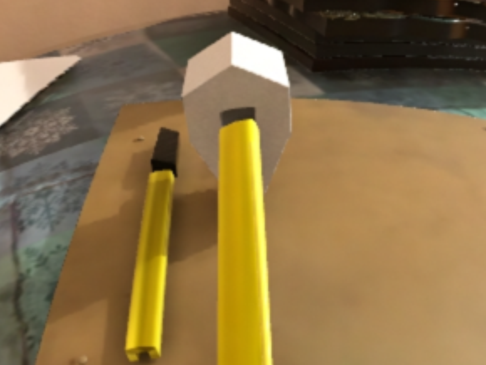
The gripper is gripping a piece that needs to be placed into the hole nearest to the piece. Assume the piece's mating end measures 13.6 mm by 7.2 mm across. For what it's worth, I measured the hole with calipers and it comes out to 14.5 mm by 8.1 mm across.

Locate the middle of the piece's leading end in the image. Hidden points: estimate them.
(238, 128)

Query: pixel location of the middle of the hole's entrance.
(238, 116)

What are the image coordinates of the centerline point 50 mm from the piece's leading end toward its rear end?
(240, 228)

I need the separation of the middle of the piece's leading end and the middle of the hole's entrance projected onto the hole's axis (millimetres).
27 mm

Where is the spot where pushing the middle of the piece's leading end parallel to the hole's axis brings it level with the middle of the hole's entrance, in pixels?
(237, 98)

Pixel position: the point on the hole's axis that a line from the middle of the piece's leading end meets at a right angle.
(238, 148)

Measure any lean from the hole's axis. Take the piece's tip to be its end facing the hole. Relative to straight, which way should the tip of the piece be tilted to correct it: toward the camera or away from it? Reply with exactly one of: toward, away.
away

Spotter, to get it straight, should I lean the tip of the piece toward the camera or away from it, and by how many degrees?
Away from the camera, 9°

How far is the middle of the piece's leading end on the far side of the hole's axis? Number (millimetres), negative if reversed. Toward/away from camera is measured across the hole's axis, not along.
-8

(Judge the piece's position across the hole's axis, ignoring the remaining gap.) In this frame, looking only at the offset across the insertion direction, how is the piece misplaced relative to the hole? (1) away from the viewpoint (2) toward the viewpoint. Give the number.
2

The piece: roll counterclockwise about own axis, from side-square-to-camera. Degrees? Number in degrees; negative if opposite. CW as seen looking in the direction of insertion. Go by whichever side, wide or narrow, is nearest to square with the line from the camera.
21

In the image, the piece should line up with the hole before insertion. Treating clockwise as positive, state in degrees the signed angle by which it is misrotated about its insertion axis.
-17°

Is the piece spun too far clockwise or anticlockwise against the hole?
anticlockwise

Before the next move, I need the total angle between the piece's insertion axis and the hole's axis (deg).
9°
